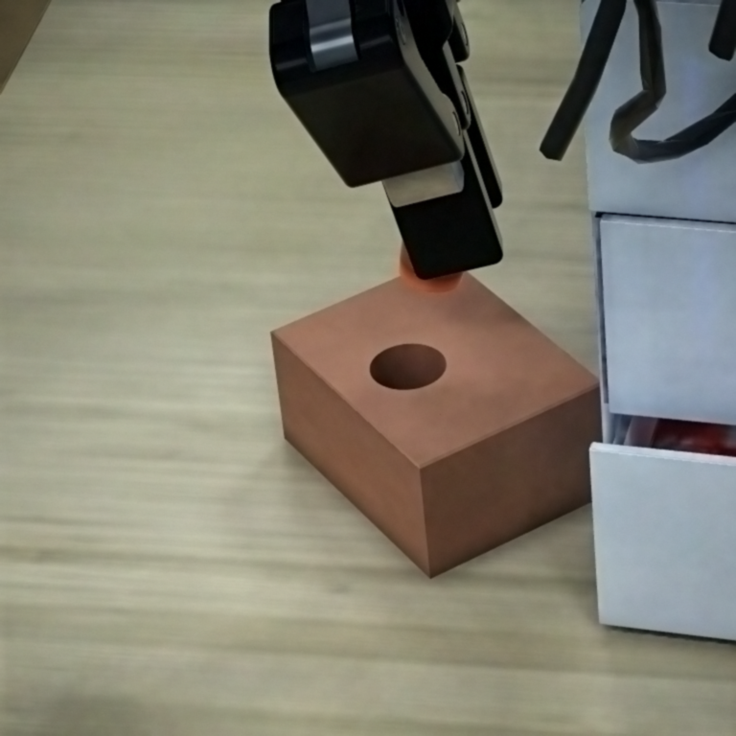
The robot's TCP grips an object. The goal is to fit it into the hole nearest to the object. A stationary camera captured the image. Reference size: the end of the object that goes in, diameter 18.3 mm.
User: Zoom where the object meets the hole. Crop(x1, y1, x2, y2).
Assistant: crop(310, 200, 520, 410)
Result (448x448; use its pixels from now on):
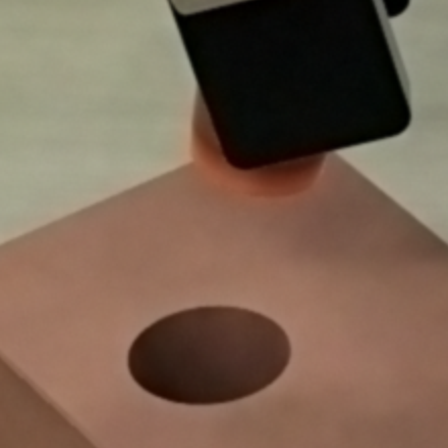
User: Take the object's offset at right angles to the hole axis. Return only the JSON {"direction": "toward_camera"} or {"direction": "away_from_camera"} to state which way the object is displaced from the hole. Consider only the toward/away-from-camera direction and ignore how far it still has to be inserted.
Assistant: {"direction": "away_from_camera"}
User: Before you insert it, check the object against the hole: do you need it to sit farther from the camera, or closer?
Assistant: Closer
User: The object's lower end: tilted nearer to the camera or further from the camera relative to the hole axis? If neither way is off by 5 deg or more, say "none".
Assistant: none
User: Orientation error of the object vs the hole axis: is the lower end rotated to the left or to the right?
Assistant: left
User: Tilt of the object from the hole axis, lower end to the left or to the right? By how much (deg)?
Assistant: left, 14.8 deg
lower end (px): x=255, y=158
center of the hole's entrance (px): x=209, y=354
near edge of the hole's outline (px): x=213, y=404
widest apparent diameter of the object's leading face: 139 px
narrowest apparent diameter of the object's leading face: 78 px
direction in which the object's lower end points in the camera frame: [-0.17, 0.79, 0.59]
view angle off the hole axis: 53.5 deg
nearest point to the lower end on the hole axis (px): x=194, y=201
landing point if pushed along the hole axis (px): x=269, y=311
